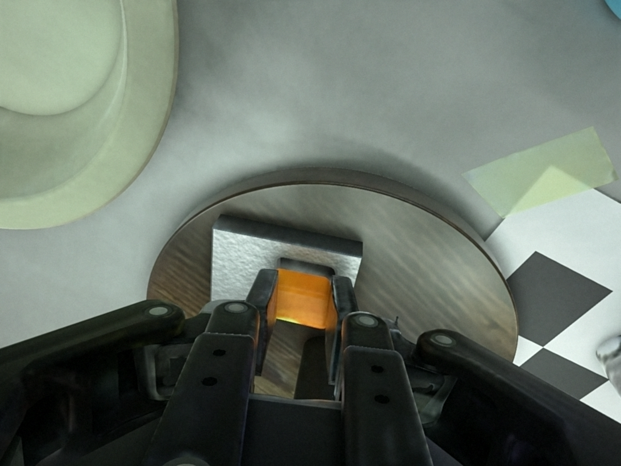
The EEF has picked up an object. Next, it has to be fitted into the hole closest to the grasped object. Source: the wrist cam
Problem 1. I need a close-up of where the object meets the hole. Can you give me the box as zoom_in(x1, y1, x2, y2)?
zoom_in(260, 220, 380, 340)
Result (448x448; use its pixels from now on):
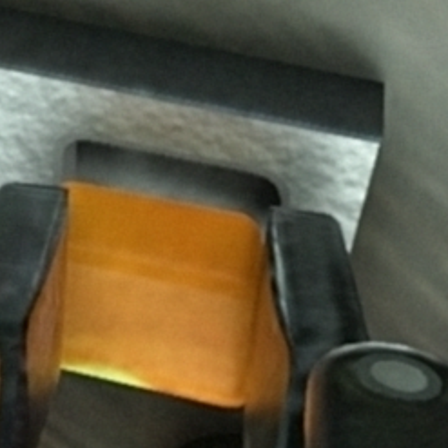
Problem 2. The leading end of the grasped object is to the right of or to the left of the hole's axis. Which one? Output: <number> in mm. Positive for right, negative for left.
0
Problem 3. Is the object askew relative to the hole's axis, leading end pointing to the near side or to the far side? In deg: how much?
Far side, 5.1°
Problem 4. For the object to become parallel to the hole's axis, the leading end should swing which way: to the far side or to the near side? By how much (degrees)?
Near side, 5.1°
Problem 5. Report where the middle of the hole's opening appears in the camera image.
(169, 225)
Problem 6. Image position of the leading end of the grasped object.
(157, 257)
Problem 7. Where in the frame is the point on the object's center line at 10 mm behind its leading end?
(143, 317)
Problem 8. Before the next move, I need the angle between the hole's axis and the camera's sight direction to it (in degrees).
39.1°
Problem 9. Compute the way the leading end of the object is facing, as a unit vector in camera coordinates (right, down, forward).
[0.12, -0.45, 0.89]
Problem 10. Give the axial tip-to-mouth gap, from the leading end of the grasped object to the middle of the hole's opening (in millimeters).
5 mm
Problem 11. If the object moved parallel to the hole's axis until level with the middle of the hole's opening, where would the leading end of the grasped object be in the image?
(164, 228)
